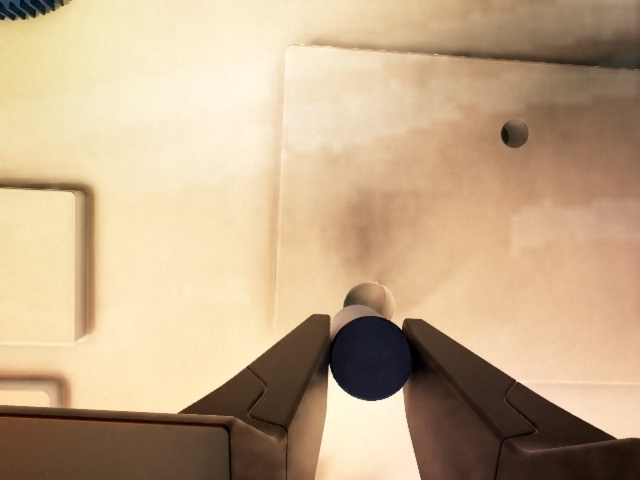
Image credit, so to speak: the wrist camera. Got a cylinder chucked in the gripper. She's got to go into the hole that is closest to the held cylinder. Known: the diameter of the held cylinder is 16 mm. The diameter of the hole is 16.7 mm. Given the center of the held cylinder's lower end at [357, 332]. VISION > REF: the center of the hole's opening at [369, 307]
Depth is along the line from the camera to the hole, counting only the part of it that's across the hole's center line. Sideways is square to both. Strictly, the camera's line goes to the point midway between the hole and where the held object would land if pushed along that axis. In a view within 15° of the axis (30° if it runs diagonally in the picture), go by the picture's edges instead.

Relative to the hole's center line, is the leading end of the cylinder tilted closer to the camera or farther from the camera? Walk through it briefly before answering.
Leading end at [357, 332]
30 mm back along its center line: [364, 345]
If it were straight, that would be at [376, 370]
The difference has a component of 26.2 px closer to the camera
At about 4.19 px/mm, that's 26.2 / 4.19 = 6.3 mm
Its tail end leans asin(6.3 / 30) = 12° that way, so its leading end points farther from the camera
Answer: farther
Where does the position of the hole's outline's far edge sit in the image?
[382, 328]
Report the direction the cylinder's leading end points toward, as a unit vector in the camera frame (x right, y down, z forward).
[0.02, 0.09, 1.00]
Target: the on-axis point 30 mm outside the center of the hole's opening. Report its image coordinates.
[388, 334]
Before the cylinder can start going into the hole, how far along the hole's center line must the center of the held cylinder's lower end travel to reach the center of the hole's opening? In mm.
18.5 mm
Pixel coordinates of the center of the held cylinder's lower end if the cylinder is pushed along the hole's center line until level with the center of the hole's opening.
[348, 316]
